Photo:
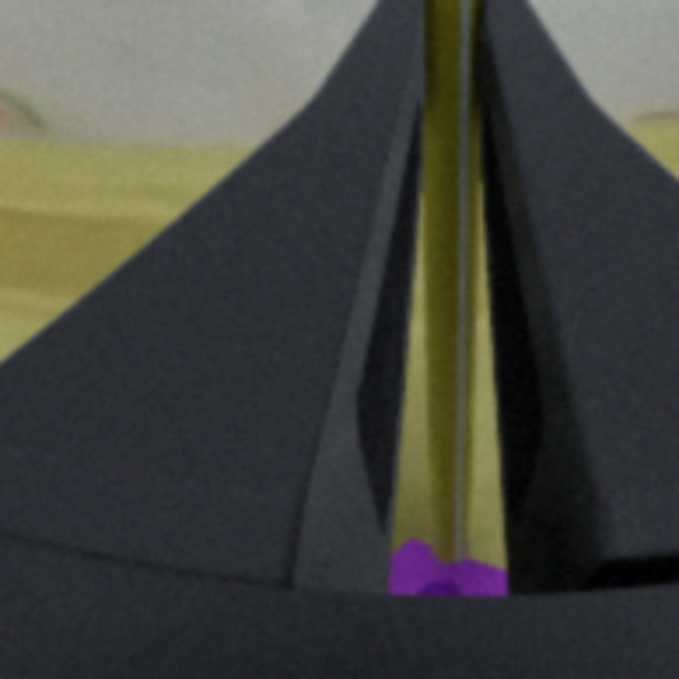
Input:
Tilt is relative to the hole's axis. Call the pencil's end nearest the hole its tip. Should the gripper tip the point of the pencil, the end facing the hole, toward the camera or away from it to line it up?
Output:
Toward the camera

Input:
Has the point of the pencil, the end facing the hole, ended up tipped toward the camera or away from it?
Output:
Away from it

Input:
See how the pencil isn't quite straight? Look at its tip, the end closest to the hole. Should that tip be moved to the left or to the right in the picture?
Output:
Right

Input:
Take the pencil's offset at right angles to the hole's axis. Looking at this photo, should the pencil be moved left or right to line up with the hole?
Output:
It should be moved left.

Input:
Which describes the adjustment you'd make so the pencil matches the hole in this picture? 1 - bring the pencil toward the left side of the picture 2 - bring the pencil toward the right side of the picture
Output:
1

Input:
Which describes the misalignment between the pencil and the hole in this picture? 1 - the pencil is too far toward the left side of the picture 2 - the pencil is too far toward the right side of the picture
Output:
2
